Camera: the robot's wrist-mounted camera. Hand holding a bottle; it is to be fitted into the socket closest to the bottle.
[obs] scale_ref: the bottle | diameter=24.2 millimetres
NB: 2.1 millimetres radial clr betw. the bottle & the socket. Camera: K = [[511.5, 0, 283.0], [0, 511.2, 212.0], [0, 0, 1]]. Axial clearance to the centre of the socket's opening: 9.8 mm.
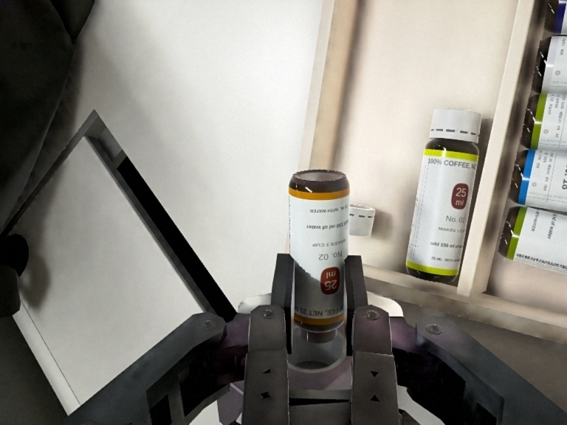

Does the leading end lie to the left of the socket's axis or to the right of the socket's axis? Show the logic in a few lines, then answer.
Leading end at (318,333), socket at (311,346)
Gap along the axis ≈ 9.8 mm
Pushed straight in, it lands at (318,350)
Its miss has a component of 6.9 px to the right
Scale that way ≈ 2.27 px/mm
Offset = 6.9 / 2.27 = 3.0 mm
=> right
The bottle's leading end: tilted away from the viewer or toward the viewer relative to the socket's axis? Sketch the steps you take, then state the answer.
Leading end at (318,333)
50 mm back along its center line: (318,223)
If it were straight, that would be at (317,231)
The difference has a component of 9.5 px away from the viewer
At about 1.2 px/mm, that's 9.5 / 1.2 = 7.9 mm
Its tail end leans asin(7.9 / 50) = 9° that way, so its leading end points toward the viewer
=> toward
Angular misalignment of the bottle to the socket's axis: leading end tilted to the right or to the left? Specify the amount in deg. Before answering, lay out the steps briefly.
Leading end at (318,333)
50 mm back along its center line: (318,223)
If it were straight, that would be at (317,231)
The difference has a component of 1.2 px to the right
At about 2.54 px/mm, that's 1.2 / 2.54 = 0.5 mm
Its tail end leans asin(0.5 / 50) = 1° that way, so its leading end points to the left
=> 1 degree left
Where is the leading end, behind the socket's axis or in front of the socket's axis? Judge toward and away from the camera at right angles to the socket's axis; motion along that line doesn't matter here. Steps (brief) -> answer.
Leading end at (318,333), socket at (311,346)
Gap along the axis ≈ 9.8 mm
Pushed straight in, it lands at (318,350)
Its miss has a component of 4.4 px toward the viewer
Scale that way ≈ 1.55 px/mm
Offset = 4.4 / 1.55 = 2.8 mm
=> in front
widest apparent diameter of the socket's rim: 64 px
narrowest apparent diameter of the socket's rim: 43 px
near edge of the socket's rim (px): (311,369)
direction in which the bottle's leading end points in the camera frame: [0.01, 0.95, 0.30]
